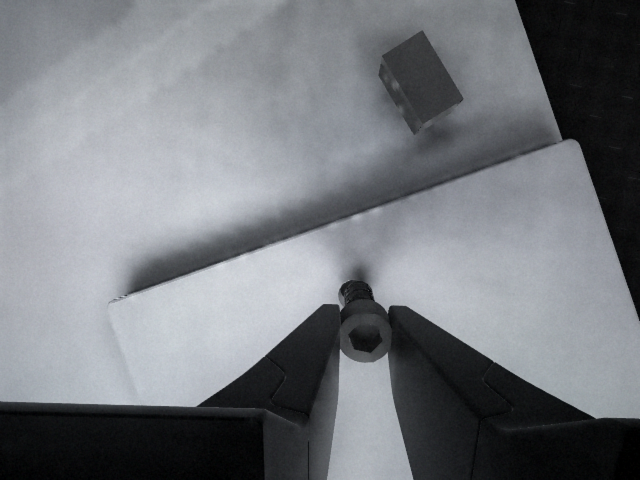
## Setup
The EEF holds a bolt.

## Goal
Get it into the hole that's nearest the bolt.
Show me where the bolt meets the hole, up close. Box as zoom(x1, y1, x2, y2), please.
zoom(320, 240, 420, 340)
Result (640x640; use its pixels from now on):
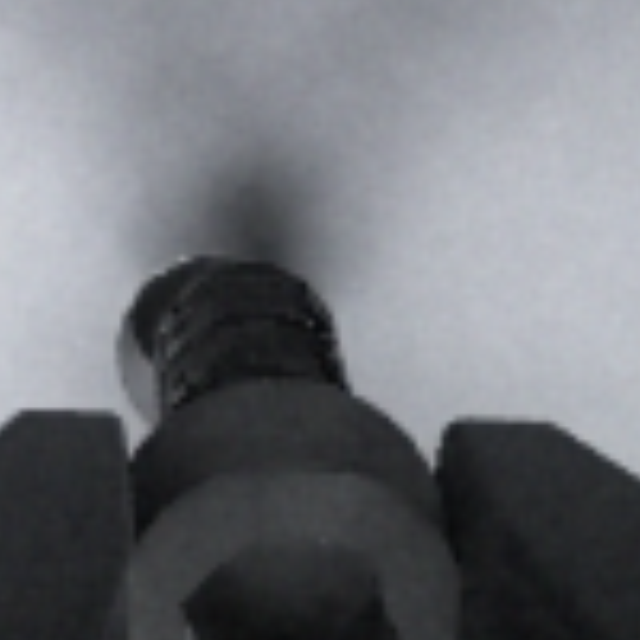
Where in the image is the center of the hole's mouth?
x=215, y=352
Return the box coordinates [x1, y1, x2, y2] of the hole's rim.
[120, 256, 312, 447]
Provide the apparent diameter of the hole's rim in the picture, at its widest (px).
194 px
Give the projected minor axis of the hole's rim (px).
188 px
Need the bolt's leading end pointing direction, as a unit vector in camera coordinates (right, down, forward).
[0.03, -0.23, 0.97]
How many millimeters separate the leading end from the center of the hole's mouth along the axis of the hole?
Hard to tell when looking along the axis: about 2 to 16 mm. A look from the side would help.
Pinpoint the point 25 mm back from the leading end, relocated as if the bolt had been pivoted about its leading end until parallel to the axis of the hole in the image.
x=253, y=460
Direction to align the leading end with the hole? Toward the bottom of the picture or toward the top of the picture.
Down
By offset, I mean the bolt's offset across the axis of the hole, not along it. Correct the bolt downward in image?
Yes
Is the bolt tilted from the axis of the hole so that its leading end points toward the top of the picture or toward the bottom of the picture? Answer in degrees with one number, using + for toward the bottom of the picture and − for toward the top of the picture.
-11
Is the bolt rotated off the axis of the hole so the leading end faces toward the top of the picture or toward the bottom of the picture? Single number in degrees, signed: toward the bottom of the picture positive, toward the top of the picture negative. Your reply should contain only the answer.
-11
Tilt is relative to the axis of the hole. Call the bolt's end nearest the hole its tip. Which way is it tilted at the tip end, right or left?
left
